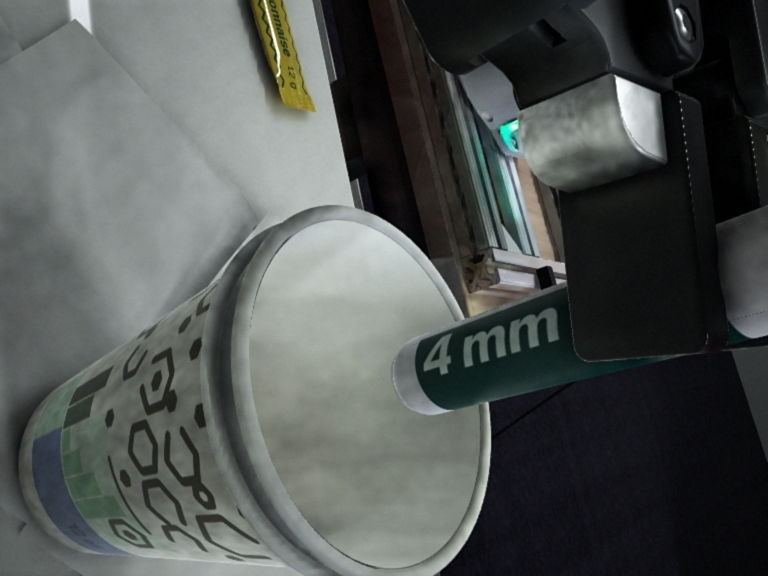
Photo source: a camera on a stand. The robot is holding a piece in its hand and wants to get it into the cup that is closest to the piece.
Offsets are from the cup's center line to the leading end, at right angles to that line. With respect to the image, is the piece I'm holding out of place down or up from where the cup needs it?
down
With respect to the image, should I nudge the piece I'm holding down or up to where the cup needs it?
up
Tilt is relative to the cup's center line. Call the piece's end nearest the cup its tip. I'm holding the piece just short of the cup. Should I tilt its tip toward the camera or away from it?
Toward the camera.
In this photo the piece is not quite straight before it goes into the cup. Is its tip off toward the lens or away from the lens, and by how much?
Away from the lens, 13°
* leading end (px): x=415, y=378
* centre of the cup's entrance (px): x=388, y=382
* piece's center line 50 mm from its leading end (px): x=598, y=322
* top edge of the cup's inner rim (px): x=342, y=215
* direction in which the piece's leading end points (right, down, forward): [-0.61, 0.30, 0.73]
